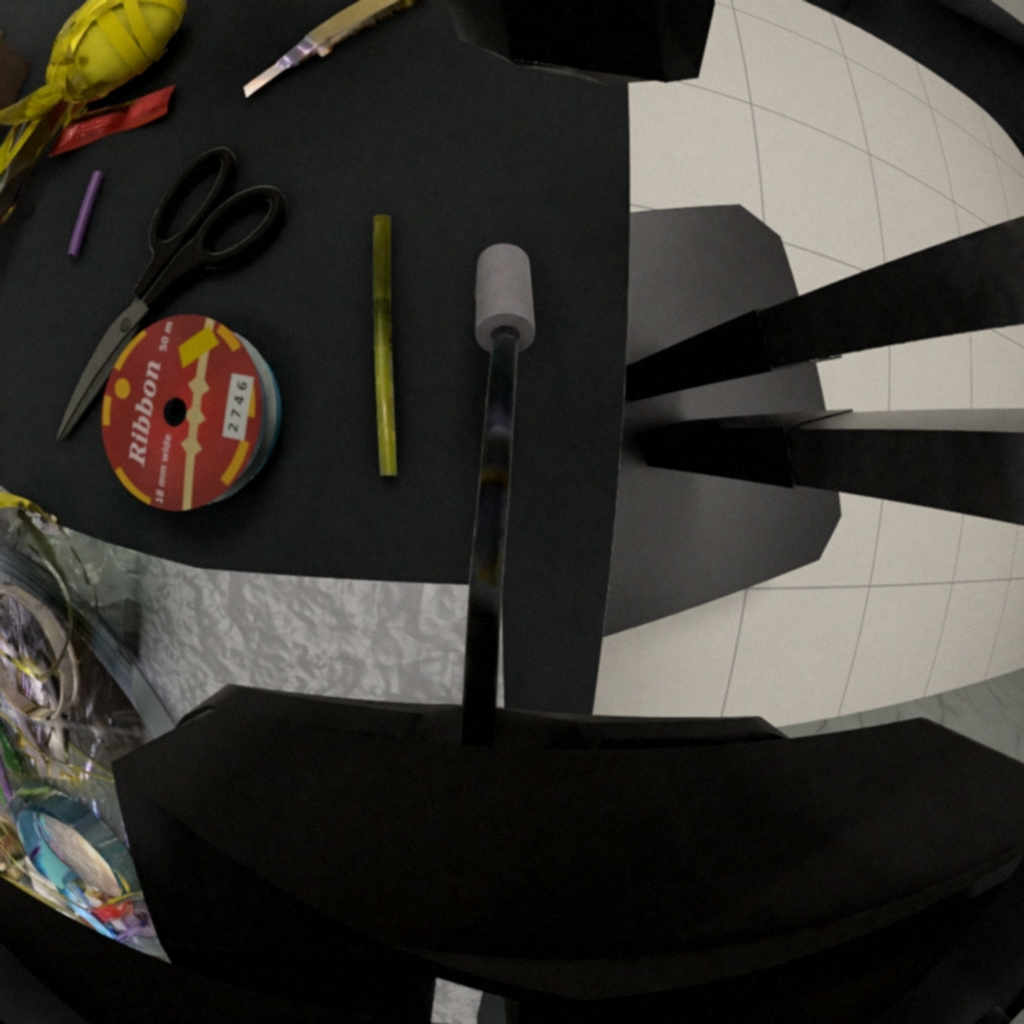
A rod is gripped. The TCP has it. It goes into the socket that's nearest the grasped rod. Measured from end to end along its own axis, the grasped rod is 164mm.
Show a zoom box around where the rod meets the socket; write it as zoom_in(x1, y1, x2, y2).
zoom_in(430, 290, 550, 410)
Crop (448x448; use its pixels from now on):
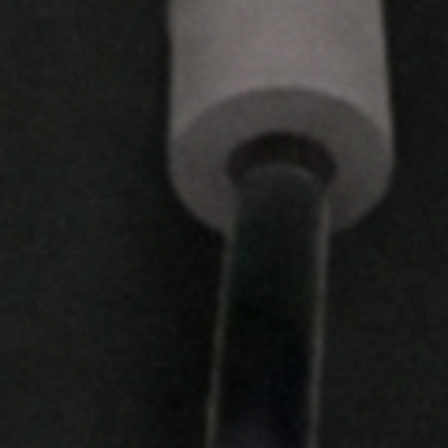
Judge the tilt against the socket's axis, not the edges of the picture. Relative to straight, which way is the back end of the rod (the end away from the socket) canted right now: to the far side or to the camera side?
Far side
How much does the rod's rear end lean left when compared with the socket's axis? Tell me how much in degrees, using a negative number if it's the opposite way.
4.3
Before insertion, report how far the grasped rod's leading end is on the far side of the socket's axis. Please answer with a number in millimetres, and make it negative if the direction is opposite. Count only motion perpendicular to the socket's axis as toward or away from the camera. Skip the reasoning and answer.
0.5
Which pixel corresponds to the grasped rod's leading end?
[281, 185]
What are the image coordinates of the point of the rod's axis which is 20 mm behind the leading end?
[266, 377]
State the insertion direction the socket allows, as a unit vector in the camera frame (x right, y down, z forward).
[-0.03, -0.89, 0.45]
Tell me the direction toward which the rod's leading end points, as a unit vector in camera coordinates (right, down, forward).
[0.05, -0.91, 0.40]
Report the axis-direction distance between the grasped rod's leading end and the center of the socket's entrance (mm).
1.6 mm
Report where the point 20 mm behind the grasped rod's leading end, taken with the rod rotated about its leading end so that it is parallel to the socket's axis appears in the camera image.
[285, 368]
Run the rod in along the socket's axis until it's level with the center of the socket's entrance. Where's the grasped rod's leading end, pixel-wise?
[280, 172]
